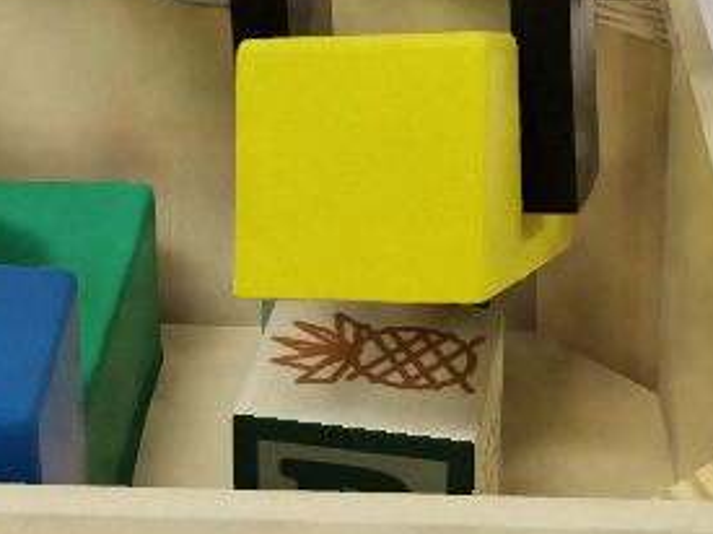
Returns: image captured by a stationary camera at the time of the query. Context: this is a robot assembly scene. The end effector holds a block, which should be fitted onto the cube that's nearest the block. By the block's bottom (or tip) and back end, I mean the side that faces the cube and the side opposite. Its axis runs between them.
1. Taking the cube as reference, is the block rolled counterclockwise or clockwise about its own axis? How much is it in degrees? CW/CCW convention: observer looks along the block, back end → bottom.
3.3° clockwise
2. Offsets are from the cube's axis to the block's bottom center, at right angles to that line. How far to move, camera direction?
3 mm away from the camera.
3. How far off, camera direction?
3 mm too close to the camera.
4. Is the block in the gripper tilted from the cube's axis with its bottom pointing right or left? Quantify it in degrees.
1.1° right
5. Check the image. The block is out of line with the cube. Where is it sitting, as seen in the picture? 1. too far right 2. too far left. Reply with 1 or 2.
1
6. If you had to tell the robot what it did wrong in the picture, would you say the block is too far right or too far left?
I'd say it's too far right.
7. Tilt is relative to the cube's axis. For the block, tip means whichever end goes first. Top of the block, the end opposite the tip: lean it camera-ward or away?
Camera-ward
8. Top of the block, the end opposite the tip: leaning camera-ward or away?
Away
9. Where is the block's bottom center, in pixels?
[416, 271]
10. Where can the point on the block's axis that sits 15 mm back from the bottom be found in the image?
[414, 148]
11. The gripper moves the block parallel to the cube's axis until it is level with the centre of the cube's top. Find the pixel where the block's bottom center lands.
[416, 370]
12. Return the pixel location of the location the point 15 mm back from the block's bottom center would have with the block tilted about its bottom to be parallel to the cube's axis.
[417, 162]
